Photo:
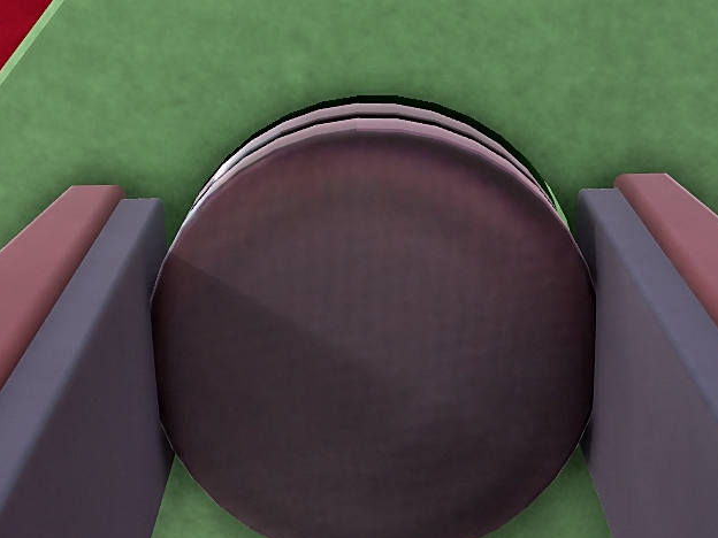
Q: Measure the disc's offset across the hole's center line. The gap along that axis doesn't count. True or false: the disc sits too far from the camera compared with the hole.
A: False
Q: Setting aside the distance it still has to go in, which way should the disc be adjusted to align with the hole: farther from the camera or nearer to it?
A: Farther
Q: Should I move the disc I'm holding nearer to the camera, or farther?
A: I should move it farther.
